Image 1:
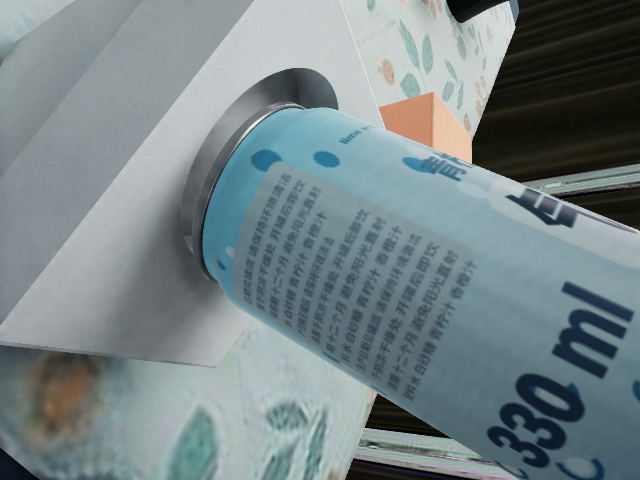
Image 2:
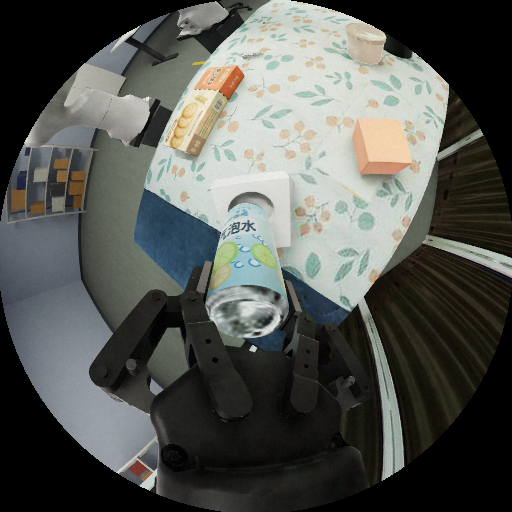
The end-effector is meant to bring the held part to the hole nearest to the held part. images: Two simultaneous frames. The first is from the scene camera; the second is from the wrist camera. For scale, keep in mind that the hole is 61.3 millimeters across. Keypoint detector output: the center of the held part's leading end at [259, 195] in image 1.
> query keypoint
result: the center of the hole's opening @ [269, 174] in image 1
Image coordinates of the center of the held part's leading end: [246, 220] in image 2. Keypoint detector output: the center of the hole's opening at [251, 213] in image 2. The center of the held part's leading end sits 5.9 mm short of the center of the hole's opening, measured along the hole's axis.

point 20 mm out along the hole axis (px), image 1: [322, 209]
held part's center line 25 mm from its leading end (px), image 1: [339, 235]
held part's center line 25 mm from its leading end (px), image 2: [246, 229]
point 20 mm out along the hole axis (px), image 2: [251, 221]
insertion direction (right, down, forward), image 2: [-0.02, -0.69, 0.72]
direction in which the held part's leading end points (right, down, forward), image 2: [-0.04, -0.59, 0.81]
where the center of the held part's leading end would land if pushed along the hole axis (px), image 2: [247, 218]
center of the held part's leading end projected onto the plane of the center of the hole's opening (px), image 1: [244, 185]

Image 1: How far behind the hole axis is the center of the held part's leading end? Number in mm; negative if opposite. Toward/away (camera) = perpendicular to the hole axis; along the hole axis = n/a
-7

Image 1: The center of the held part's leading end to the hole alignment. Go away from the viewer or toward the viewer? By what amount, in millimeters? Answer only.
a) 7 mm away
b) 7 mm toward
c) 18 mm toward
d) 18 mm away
a

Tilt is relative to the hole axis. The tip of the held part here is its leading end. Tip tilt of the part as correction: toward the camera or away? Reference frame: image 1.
As correction, the tip should be tilted 3° away from the camera.

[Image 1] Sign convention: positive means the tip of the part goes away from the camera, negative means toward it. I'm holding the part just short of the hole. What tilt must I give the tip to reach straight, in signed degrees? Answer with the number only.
3

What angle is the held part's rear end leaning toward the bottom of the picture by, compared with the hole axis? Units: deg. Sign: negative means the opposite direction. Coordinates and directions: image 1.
-7

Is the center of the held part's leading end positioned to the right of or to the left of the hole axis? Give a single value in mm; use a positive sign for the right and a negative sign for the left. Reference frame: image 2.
-5

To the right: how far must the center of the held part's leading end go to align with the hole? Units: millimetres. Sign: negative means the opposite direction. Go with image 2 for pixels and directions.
5
